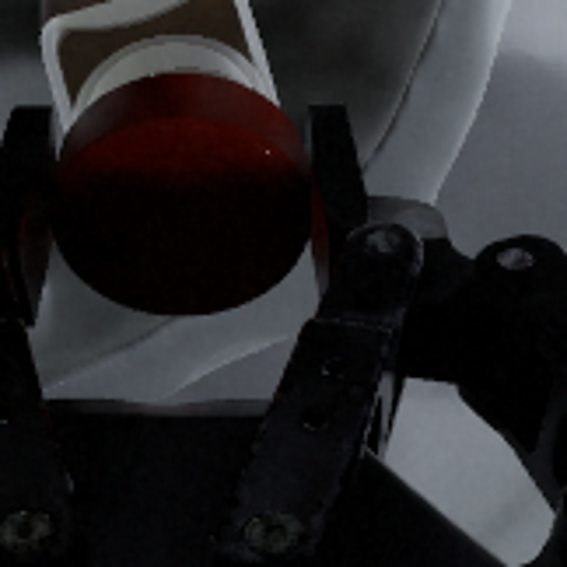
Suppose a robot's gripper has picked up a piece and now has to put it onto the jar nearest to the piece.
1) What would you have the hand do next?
Tilt the piece's tail end 8.4° right and 3.1° to the near side, pivoting on its leading end. Then slide it straight on.

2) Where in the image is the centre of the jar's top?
(180, 159)

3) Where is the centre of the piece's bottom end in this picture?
(183, 175)

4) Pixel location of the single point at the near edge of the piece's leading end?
(159, 71)

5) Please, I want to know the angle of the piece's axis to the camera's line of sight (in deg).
35.9°

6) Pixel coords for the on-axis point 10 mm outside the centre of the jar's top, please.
(187, 188)

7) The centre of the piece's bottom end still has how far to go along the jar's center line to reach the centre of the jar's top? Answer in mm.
5.9 mm

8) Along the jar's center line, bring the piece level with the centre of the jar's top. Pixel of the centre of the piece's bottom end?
(179, 159)

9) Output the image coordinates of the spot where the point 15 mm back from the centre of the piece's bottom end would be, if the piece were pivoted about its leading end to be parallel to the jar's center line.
(192, 221)

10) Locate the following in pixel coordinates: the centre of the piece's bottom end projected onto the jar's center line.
(184, 176)
